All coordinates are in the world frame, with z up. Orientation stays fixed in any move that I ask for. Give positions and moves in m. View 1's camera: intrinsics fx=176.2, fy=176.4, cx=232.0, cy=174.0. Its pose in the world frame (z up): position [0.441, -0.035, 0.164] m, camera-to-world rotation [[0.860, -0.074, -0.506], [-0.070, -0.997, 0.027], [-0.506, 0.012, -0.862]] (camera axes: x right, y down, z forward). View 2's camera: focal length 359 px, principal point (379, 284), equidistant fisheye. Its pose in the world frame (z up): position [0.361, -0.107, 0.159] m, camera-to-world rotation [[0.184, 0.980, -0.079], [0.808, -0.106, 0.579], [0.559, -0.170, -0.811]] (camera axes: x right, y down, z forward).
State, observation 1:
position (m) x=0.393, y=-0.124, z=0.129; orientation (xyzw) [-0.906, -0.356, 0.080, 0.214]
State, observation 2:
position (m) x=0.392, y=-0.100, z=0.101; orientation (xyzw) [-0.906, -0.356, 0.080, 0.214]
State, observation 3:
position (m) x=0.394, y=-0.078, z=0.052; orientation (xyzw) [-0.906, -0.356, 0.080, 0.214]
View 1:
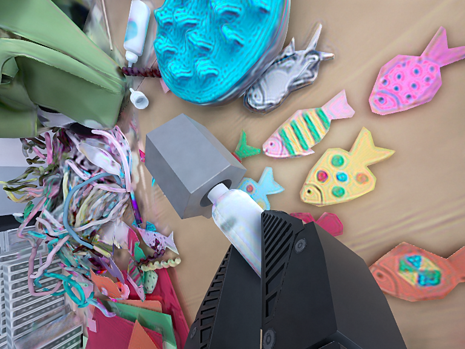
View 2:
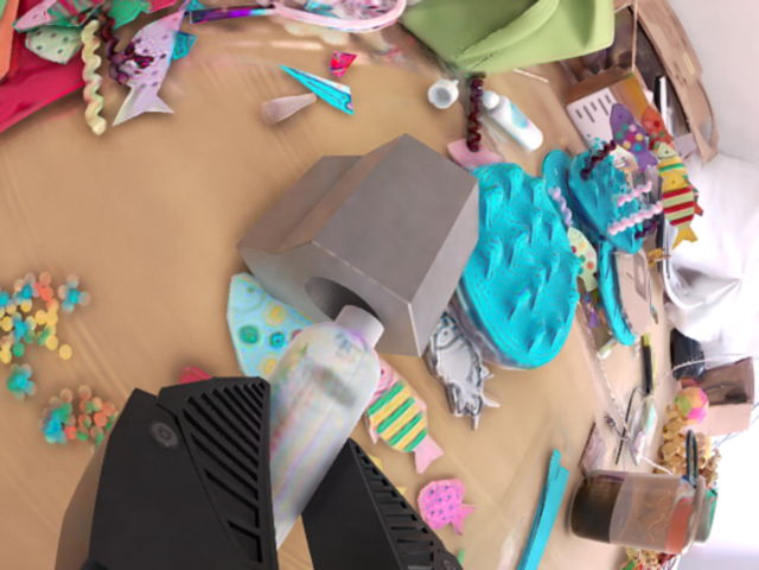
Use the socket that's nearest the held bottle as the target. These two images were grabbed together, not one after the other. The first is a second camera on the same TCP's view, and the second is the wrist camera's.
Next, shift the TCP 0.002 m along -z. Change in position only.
x=0.000, y=0.000, z=-0.002
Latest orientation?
[-0.906, -0.356, 0.080, 0.214]
